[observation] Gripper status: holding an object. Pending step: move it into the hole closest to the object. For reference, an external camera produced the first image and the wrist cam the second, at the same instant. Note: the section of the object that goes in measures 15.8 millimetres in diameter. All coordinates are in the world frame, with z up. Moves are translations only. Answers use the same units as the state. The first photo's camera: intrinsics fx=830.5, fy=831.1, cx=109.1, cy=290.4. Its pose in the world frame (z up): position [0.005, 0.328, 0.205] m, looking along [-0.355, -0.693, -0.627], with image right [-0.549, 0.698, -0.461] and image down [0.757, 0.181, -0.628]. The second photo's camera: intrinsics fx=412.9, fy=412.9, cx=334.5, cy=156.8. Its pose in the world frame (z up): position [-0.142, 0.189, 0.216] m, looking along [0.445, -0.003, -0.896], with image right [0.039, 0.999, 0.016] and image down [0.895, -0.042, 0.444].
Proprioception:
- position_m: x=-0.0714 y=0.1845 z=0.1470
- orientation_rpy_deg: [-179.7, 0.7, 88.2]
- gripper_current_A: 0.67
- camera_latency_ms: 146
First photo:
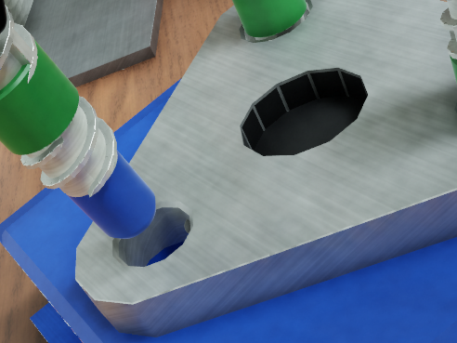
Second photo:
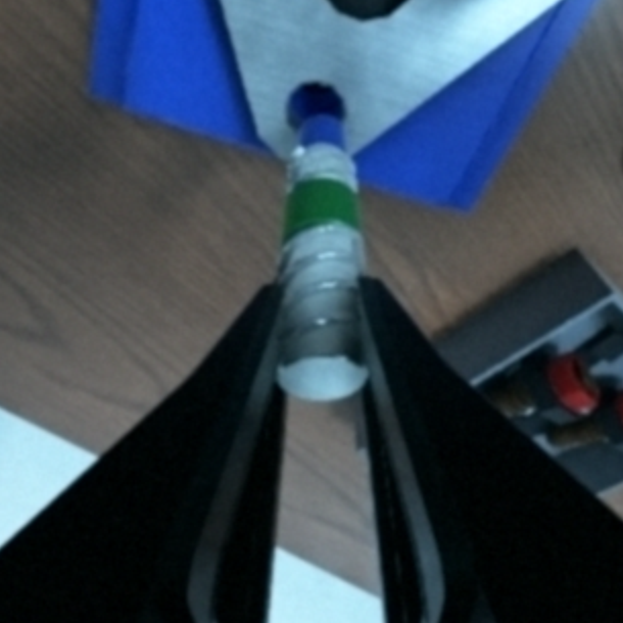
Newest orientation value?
[-179.7, 0.7, 88.2]

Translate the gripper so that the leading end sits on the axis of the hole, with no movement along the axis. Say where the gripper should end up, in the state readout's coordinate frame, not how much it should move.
x=-0.0749 y=0.1821 z=0.1470
